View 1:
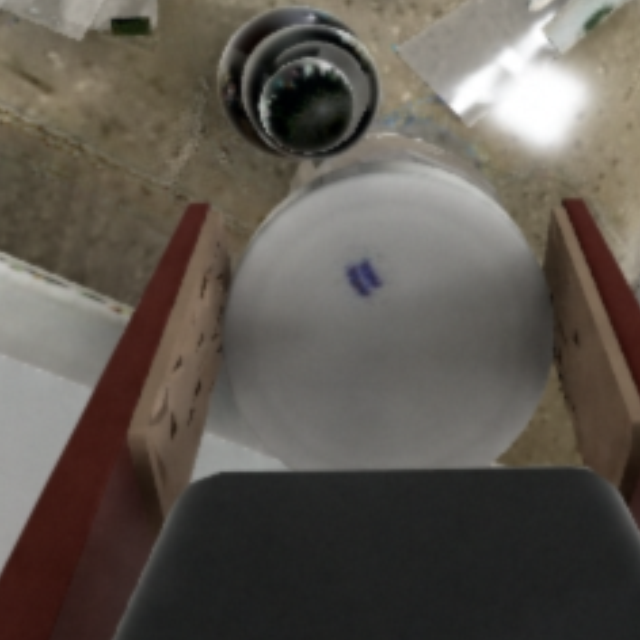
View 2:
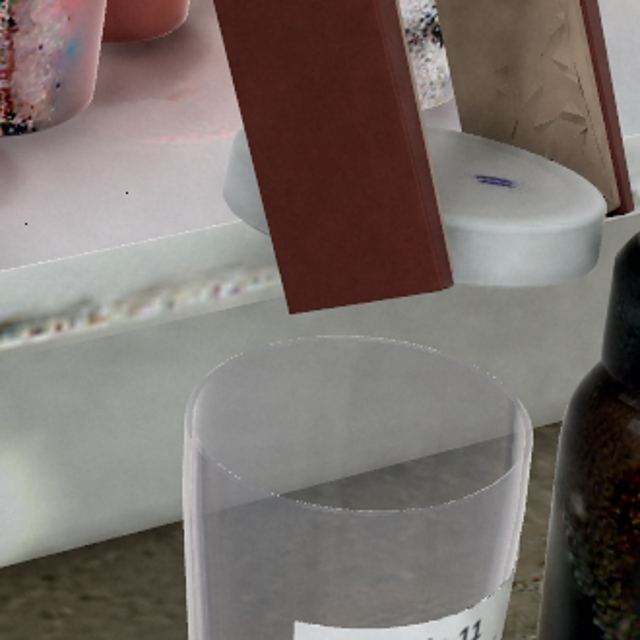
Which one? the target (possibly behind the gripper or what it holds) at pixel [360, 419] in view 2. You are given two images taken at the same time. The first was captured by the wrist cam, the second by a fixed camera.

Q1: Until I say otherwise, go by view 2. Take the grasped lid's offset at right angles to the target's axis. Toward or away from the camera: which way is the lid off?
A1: Away from the camera
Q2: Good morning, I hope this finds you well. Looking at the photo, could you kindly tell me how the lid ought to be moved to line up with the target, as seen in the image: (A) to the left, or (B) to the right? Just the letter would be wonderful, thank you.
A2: A
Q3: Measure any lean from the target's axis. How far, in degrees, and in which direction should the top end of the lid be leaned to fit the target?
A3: 6° to the left
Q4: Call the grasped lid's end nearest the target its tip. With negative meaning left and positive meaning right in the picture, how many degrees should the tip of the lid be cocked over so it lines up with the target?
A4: 6°
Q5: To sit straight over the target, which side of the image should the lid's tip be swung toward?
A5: Right
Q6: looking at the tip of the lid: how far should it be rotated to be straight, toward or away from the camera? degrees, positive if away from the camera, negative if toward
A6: +12°
